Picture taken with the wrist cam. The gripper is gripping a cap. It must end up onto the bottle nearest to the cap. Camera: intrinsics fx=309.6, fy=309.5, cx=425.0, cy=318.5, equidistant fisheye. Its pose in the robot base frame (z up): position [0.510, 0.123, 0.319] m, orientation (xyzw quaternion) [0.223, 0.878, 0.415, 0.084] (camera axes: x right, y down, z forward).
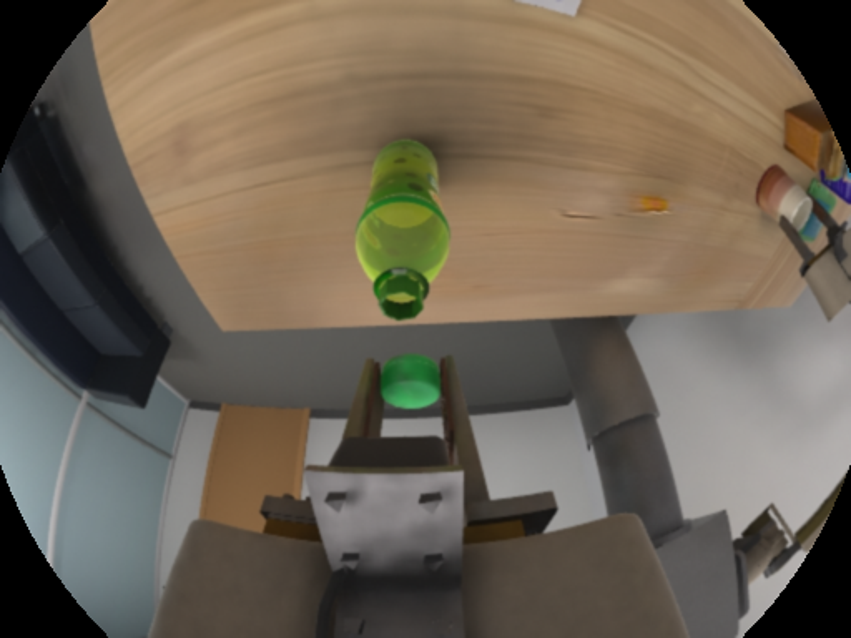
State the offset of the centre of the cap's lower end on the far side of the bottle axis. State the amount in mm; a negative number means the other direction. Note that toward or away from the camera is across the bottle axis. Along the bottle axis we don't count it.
+13.9
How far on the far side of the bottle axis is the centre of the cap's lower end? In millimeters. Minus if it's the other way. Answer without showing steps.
+13.9
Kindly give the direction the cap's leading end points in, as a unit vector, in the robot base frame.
[0.01, 0.06, -1.00]
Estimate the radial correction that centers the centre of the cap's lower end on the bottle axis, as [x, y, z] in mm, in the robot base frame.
[-2.5, -14.6, 0.0]
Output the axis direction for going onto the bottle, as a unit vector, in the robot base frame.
[0.00, 0.00, -1.00]
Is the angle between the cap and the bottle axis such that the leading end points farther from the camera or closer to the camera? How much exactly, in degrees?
3.3° farther
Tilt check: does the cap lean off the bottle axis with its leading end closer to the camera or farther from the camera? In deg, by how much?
3.3° farther
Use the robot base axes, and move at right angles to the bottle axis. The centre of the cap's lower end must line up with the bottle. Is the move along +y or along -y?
-y
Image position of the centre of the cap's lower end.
[410, 370]
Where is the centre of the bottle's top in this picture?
[401, 306]
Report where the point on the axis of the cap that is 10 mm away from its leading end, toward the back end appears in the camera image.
[410, 387]
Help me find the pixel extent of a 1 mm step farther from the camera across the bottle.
1.2
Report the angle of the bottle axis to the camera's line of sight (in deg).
47.7
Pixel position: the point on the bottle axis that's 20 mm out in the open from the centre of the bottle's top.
[400, 335]
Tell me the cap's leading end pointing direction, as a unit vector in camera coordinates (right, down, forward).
[-0.02, -0.73, 0.69]
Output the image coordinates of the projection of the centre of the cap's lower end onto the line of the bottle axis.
[400, 356]
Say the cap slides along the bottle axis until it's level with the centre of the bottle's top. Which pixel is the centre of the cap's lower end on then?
[410, 322]
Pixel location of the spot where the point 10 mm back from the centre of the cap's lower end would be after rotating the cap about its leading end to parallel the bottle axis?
[411, 387]
